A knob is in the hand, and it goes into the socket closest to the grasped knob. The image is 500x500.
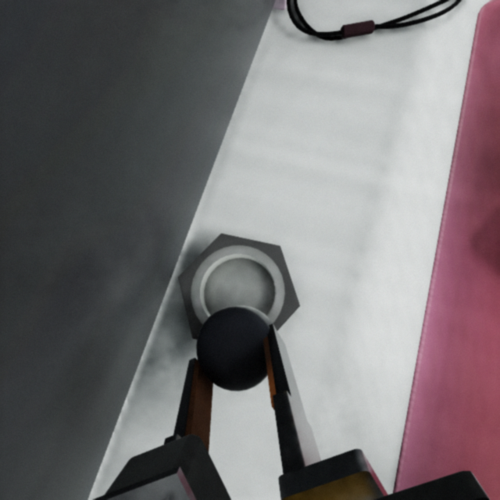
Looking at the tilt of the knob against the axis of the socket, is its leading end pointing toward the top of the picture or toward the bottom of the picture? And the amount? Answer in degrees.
up, 6°
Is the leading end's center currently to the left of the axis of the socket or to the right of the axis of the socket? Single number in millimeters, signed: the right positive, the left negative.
5.4
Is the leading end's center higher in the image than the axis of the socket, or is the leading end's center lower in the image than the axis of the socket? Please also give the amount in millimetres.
lower, 32.6 mm
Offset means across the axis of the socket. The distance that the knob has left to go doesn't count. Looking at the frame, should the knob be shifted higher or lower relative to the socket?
Higher
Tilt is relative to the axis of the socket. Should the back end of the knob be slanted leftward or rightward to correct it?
It should be slanted rightward.
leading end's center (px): (242, 343)
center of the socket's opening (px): (237, 291)
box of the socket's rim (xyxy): [199, 254, 275, 329]
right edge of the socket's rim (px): (275, 290)
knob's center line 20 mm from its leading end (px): (232, 349)
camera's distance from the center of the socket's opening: 21.4 cm
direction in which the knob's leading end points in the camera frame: [0.24, 0.13, 0.96]
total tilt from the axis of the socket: 11°
